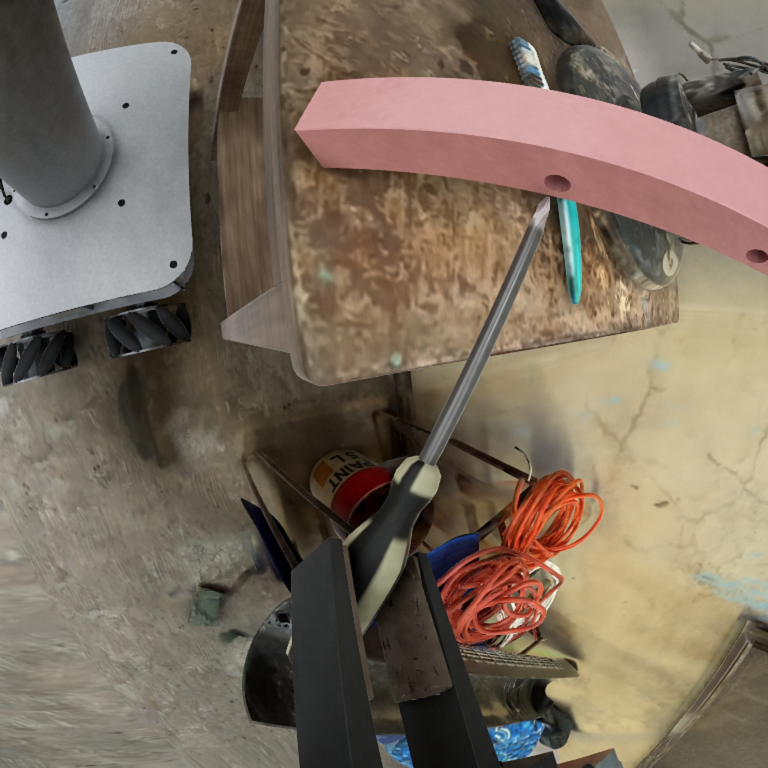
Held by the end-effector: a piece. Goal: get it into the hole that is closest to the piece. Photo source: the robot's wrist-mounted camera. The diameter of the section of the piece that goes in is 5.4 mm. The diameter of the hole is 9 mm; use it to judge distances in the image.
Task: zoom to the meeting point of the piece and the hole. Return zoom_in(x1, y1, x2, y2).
zoom_in(480, 130, 630, 280)
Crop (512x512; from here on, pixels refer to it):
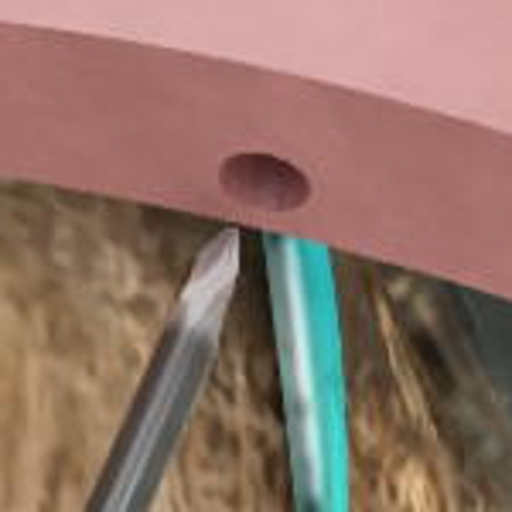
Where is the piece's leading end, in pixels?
(233, 230)
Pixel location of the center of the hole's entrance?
(264, 182)
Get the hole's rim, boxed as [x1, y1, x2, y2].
[217, 153, 310, 210]
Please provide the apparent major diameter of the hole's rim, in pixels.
95
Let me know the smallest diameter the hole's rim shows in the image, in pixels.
55
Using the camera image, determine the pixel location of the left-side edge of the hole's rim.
(217, 172)
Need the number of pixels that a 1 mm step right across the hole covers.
10.6
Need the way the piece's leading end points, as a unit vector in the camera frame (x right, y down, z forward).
[0.44, -0.90, -0.04]
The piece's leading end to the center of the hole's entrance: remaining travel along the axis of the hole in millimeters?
4 mm
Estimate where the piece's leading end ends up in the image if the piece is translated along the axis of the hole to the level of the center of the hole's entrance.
(238, 197)
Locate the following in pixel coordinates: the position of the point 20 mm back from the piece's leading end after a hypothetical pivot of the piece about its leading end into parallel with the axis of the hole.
(200, 406)
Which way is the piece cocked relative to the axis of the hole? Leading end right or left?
right
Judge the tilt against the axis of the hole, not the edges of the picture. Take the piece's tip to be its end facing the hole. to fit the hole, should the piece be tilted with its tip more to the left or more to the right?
left
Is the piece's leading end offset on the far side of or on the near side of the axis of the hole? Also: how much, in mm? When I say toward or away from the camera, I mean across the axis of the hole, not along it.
3 mm to the far side
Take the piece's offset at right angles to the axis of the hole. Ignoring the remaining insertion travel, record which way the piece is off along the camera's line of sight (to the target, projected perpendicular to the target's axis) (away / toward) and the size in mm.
Away, 3 mm
